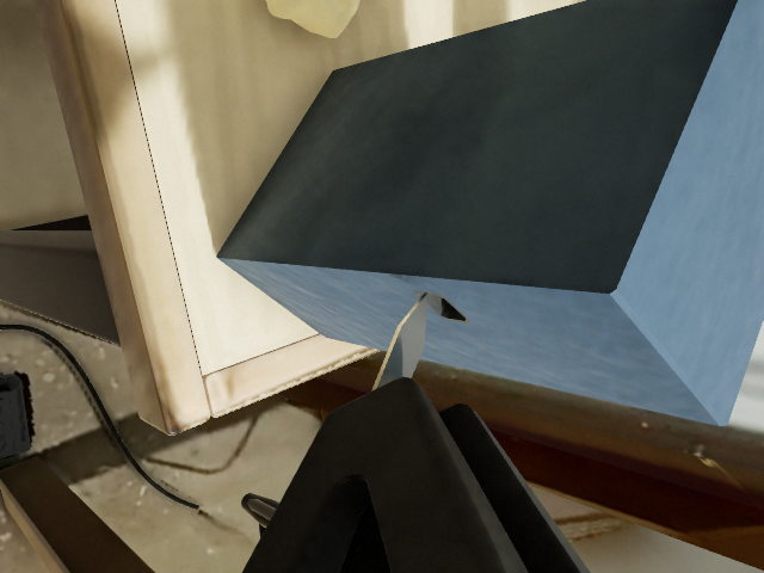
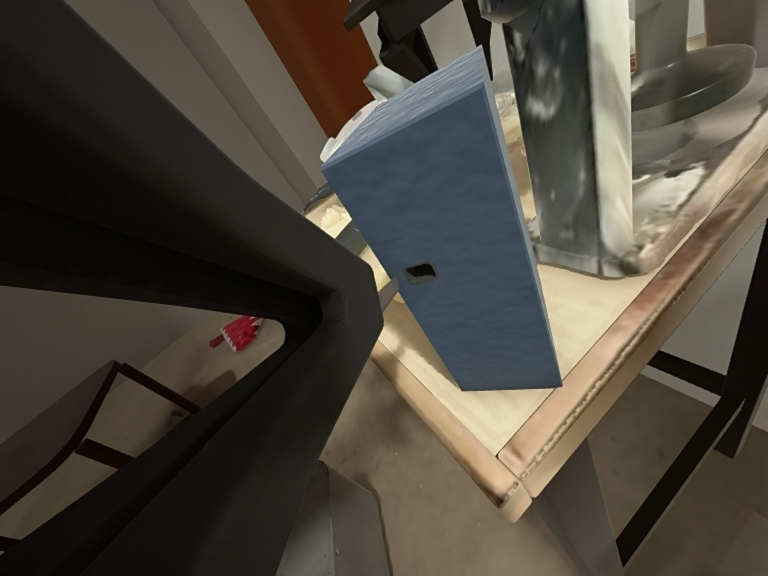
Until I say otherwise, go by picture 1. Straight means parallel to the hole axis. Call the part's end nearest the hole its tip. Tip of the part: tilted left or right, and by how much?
Left by 5°
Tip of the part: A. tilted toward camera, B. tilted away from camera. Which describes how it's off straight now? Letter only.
B
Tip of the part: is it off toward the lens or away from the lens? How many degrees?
Away from the lens, 12°
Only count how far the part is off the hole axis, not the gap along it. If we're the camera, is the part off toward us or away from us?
toward us
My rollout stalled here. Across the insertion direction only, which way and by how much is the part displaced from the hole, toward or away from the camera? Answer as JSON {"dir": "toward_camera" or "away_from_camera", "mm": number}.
{"dir": "toward_camera", "mm": 5.6}
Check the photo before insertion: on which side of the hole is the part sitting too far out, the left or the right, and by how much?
The left, 3.3 mm
